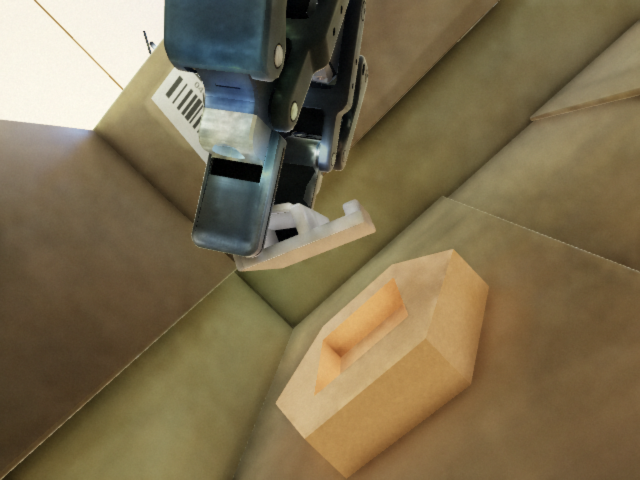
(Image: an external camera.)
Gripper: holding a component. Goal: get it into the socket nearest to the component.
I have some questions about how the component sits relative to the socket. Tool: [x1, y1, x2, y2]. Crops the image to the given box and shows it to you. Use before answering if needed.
[140, 100, 520, 480]
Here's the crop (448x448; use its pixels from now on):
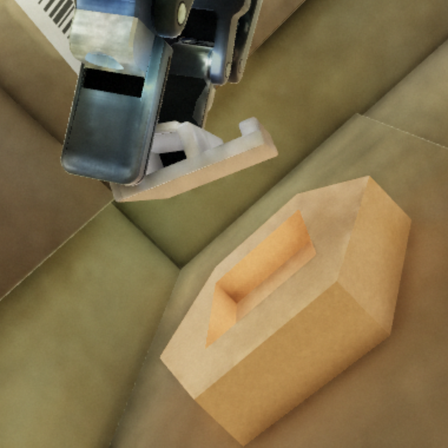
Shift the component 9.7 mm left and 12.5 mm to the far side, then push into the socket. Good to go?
Not yet. Swing the component's rear end 25° left and 11° to the near side, pivoting on its leading end. Then make that move, and slide it straight in.
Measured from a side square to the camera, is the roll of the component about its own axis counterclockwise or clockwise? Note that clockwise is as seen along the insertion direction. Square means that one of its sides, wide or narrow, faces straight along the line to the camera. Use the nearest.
Clockwise
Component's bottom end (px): (207, 176)
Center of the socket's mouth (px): (257, 271)
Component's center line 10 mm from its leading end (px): (195, 145)
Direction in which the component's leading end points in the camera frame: [0.34, 0.93, -0.12]
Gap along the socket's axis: 35.1 mm
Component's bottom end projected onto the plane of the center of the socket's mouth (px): (288, 258)
